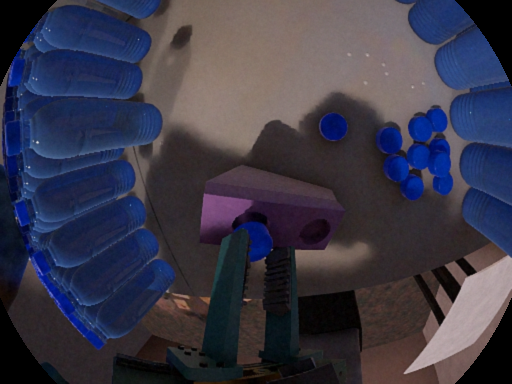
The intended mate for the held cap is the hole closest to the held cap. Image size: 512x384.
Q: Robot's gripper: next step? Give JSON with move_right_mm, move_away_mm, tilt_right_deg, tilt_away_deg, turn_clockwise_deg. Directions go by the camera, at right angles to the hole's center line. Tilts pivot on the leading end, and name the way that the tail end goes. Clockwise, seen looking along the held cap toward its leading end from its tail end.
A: {"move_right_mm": 1.8, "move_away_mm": -4.0, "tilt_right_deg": -8, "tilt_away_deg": 1, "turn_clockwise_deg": 0}
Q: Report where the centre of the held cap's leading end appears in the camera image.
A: [249, 237]
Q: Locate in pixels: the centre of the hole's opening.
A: [250, 227]
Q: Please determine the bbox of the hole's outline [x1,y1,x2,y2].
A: [231, 211, 269, 241]
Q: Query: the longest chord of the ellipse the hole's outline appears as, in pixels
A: 39 px
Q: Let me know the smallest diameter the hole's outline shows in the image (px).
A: 29 px
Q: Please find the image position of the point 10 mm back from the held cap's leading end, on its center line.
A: [253, 246]
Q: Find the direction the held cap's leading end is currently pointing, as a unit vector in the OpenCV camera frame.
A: [-0.27, -0.45, 0.85]
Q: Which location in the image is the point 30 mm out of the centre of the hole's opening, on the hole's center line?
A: [256, 256]
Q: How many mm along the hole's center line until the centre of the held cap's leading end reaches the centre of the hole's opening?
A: 6.2 mm
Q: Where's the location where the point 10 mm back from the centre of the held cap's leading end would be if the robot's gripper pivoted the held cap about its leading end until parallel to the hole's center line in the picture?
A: [251, 246]
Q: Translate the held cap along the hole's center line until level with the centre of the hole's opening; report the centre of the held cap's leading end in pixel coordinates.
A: [248, 231]
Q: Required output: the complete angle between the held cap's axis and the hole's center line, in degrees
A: 8 degrees
